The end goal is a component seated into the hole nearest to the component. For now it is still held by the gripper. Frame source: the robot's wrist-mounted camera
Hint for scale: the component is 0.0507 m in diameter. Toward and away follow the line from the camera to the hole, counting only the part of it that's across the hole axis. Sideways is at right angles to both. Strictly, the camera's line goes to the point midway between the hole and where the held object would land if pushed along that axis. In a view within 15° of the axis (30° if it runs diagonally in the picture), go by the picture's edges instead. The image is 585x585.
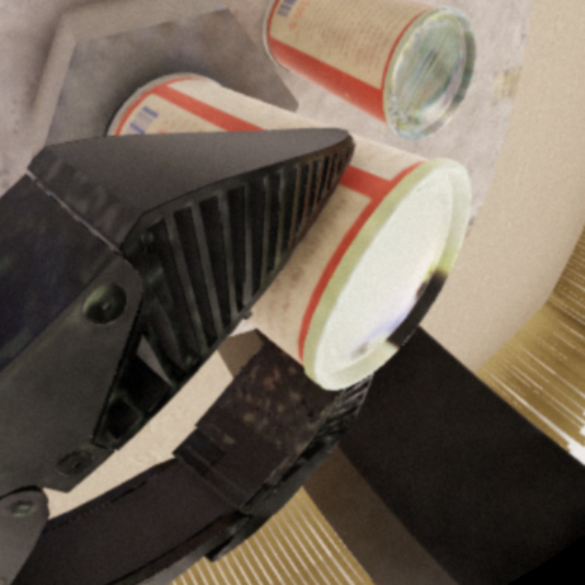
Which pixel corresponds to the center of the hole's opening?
(176,145)

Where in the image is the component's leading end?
(175,148)

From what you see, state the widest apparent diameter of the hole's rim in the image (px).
150

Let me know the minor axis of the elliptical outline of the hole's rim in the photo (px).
125

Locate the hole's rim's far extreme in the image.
(209,192)

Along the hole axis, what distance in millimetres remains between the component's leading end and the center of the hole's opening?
7.8 mm

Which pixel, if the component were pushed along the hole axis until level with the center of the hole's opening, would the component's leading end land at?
(168,137)

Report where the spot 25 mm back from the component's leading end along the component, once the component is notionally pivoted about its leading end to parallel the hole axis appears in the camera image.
(203,187)

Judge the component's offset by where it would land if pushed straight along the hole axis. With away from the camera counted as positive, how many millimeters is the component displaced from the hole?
-4.5 mm

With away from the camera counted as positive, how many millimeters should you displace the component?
4.5 mm

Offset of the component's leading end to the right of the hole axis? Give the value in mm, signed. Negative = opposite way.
-0.7

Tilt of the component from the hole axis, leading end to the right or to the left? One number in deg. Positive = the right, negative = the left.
-13

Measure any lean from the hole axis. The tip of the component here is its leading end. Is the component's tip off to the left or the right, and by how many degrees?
The left, 13°

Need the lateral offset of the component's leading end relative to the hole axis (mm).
4.6
